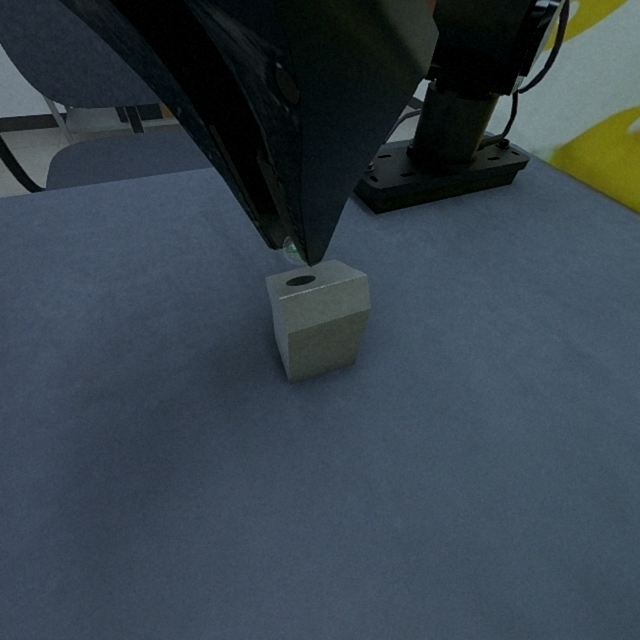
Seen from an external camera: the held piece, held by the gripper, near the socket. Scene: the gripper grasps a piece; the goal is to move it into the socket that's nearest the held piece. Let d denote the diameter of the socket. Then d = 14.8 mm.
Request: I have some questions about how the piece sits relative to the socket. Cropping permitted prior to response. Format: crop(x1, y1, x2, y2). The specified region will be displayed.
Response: crop(270, 230, 370, 330)
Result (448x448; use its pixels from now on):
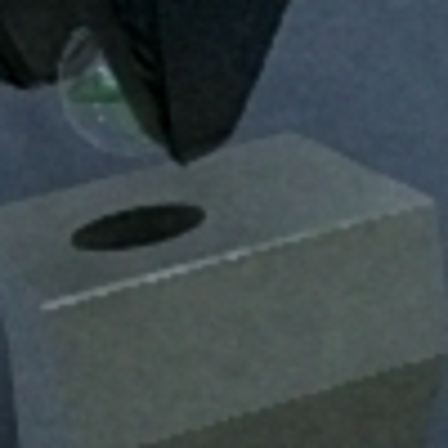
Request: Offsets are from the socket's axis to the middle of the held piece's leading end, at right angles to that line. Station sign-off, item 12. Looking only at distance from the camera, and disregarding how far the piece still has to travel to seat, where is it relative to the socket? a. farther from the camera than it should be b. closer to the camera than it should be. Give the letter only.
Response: b
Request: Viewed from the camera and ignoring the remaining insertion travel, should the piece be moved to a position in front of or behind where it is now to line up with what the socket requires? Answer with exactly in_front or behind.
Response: behind
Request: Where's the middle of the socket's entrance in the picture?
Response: (138,226)
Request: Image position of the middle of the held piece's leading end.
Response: (141,150)
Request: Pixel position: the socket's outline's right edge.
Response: (206,212)
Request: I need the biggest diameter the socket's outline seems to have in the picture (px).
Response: 140 px
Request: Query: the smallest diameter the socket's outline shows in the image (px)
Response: 40 px
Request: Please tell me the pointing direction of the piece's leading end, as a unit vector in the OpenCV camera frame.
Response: [0.16, 0.88, 0.44]
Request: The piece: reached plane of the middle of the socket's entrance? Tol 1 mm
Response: no
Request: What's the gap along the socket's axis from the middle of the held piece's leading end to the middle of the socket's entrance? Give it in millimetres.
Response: 8.5 mm
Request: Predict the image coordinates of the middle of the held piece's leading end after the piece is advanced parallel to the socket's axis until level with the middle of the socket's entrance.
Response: (157,229)
